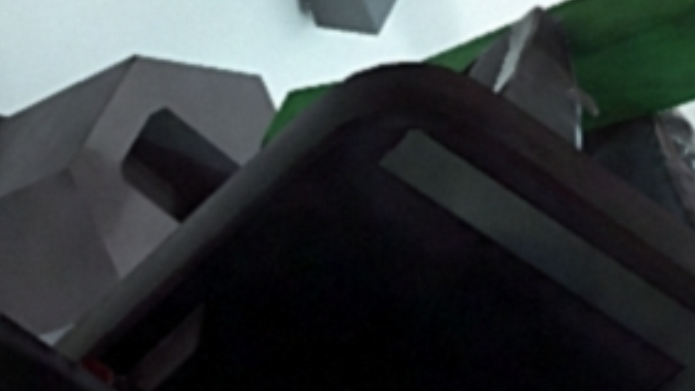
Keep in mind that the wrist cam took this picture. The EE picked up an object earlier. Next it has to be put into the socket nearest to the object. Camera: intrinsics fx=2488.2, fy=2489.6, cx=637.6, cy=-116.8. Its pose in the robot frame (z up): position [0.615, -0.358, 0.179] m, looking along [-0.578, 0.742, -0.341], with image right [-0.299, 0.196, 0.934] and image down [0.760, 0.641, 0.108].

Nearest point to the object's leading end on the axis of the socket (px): (362, 119)
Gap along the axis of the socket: 31.9 mm
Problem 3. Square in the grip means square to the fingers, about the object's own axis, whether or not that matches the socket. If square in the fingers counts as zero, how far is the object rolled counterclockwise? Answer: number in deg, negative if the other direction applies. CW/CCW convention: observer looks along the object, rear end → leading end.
1
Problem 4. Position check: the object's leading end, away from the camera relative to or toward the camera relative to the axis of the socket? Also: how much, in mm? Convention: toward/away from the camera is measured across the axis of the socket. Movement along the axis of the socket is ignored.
Toward, 5.1 mm
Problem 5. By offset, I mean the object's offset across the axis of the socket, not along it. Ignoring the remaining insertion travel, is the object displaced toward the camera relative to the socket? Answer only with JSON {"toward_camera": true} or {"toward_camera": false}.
{"toward_camera": true}
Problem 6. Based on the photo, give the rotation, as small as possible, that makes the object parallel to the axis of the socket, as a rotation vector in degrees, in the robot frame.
[-3, -3, -2]
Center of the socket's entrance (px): (198, 185)
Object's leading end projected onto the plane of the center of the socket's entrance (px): (169, 224)
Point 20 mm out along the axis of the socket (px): (298, 145)
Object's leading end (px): (333, 161)
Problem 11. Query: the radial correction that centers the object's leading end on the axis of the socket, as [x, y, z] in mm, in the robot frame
[-5.8, 0.8, 0.6]
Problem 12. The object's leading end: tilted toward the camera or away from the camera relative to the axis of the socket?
Away
